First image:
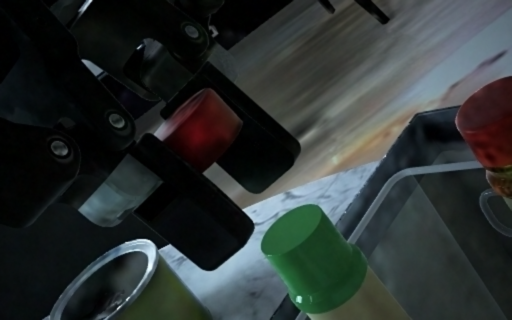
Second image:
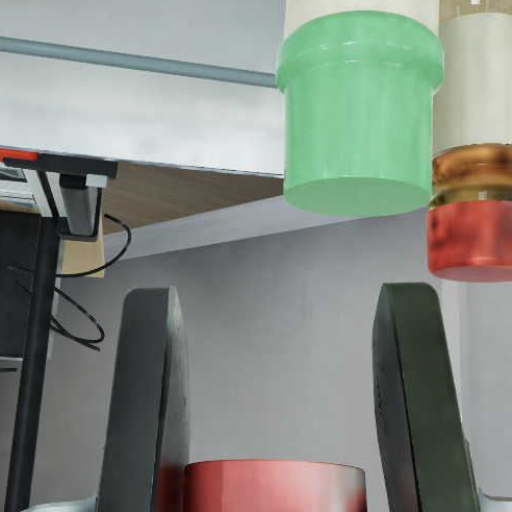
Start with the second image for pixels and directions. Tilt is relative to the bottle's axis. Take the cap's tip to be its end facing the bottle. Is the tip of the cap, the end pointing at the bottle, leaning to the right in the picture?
No
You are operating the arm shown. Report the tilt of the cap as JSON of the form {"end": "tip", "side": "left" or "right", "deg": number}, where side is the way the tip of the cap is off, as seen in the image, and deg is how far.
{"end": "tip", "side": "left", "deg": 2.1}
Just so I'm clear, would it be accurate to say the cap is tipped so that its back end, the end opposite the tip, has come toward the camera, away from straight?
Yes
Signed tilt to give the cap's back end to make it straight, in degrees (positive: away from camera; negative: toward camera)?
+11.1°
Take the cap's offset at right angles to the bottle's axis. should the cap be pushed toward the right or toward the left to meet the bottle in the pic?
toward the right
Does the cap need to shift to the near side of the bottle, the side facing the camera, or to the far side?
near
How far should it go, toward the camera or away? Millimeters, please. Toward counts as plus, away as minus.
+2.0 mm
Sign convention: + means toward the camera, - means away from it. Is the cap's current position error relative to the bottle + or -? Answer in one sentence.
The error is -.
